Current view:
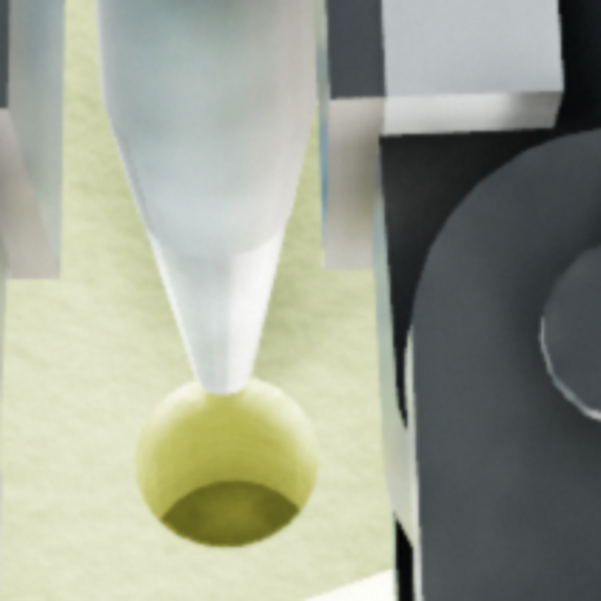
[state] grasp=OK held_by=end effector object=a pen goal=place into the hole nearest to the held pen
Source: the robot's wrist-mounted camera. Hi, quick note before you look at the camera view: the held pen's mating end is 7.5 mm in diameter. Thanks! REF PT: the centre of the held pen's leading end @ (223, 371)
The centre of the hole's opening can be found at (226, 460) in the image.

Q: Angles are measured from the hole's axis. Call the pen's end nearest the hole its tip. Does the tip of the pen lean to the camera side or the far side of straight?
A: It leans to the camera side, by 14.8°.
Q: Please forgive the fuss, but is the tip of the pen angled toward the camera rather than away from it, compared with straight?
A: Yes
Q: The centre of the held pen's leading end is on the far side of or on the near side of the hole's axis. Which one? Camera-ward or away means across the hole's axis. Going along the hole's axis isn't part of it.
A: far side
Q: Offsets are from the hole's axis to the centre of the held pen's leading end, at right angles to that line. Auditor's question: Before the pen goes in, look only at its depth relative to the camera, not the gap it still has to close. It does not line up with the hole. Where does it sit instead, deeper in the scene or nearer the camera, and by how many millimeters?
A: Deeper in the scene, 4.3 mm
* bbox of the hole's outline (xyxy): [134, 374, 319, 548]
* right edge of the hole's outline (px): (319, 453)
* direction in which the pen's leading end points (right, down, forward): [-0.03, 0.70, 0.72]
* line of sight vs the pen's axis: 37.7 deg
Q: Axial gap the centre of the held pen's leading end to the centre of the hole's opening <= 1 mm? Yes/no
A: yes
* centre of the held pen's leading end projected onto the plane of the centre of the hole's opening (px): (223, 378)
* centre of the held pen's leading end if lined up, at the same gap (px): (226, 453)
